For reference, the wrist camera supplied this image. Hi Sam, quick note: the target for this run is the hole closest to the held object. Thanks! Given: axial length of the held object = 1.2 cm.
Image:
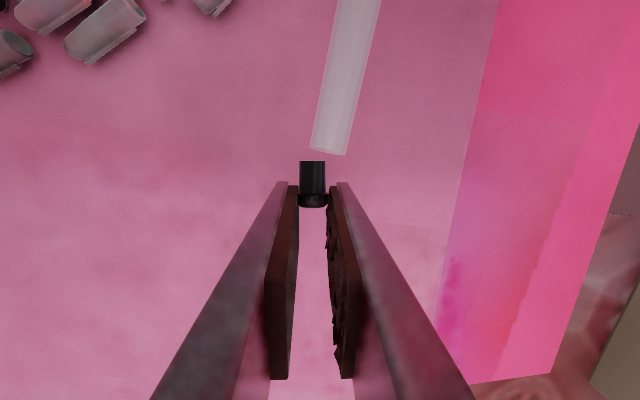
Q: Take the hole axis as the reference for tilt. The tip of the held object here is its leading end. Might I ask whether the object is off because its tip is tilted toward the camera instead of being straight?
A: No
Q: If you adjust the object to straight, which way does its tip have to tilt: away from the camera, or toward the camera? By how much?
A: Toward the camera, 8 degrees
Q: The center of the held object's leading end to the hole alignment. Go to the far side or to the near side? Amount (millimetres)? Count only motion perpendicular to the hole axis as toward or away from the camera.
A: Unclear from this view: somewhere between 6 mm to the near side and 5 mm to the far side. I'd look again from closer, or from another side.
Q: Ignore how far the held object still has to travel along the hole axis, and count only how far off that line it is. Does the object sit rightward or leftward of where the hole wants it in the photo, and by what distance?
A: Leftward, 3 mm
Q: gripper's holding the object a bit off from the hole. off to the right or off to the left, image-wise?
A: to the left
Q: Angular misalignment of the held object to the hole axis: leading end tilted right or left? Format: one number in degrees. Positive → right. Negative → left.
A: -12
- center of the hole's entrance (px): (327,151)
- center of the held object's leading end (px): (312,160)
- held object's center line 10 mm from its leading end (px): (312,198)
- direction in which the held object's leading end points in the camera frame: [0.00, -0.99, -0.15]
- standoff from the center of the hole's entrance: 3 mm
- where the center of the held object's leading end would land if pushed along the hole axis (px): (314,148)
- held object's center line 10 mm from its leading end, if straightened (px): (305,196)
